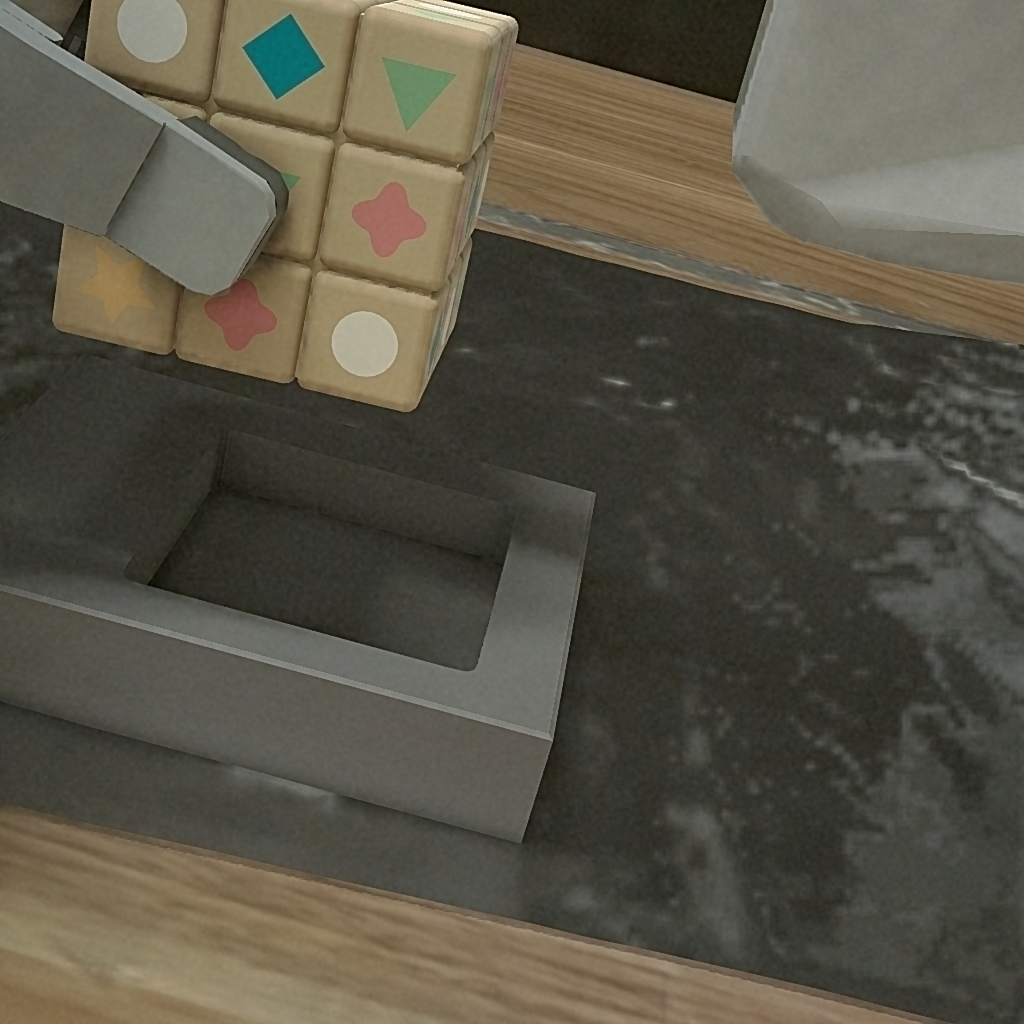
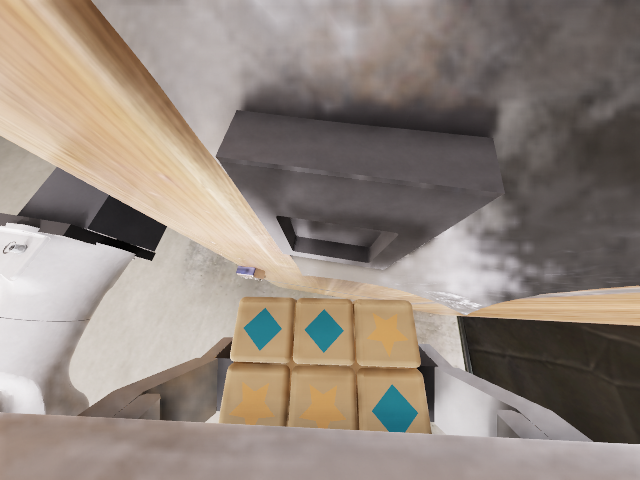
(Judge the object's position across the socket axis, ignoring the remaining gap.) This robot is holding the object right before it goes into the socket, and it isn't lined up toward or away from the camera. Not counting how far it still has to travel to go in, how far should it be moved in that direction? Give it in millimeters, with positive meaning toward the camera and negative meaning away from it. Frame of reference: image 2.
-18.0 mm
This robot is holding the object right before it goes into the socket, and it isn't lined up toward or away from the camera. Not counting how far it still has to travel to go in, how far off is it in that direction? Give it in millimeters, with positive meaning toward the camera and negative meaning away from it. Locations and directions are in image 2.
+18.0 mm
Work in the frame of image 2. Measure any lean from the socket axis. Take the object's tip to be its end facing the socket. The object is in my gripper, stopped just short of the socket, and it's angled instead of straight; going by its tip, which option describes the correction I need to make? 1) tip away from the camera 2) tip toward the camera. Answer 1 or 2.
2
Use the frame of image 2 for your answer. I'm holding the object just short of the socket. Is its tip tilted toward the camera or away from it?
Away from the camera.
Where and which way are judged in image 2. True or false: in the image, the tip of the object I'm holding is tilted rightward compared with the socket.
False
